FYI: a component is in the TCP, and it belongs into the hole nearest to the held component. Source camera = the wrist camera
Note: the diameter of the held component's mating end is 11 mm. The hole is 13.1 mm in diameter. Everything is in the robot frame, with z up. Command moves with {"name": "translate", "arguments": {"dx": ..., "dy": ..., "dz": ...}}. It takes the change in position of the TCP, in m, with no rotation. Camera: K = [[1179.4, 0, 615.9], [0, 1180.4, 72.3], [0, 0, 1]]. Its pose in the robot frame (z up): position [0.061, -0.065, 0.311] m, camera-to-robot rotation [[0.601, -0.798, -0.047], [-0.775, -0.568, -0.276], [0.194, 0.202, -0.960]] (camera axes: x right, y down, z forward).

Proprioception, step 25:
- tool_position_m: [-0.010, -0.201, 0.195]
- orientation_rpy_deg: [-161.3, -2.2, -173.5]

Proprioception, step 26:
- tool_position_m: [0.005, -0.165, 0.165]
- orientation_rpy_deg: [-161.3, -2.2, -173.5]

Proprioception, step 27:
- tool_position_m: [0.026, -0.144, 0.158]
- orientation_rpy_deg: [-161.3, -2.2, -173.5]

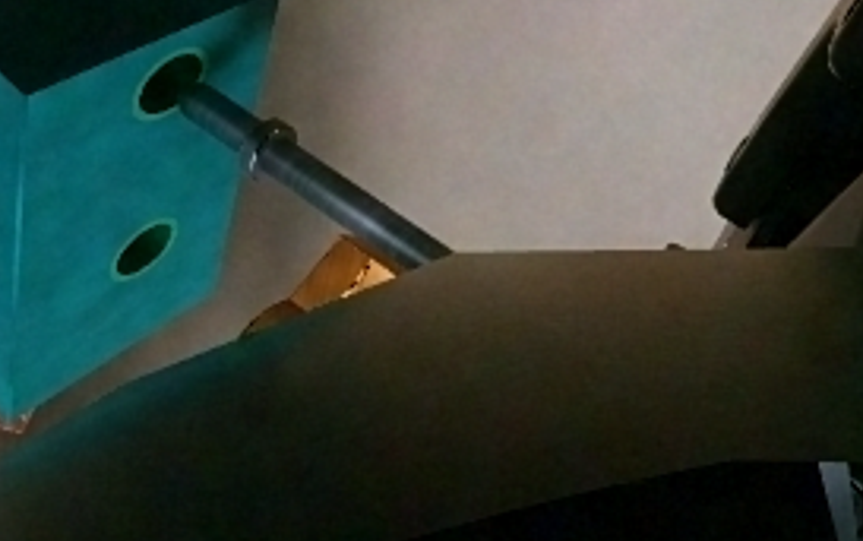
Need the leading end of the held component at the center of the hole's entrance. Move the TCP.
{"name": "translate", "arguments": {"dx": 0.001, "dy": 0.003, "dz": 0.002}}
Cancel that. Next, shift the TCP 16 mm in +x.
{"name": "translate", "arguments": {"dx": 0.016, "dy": 0.000, "dz": 0.000}}
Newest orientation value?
[-161.3, -2.2, -173.5]
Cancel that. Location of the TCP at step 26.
[0.005, -0.165, 0.165]
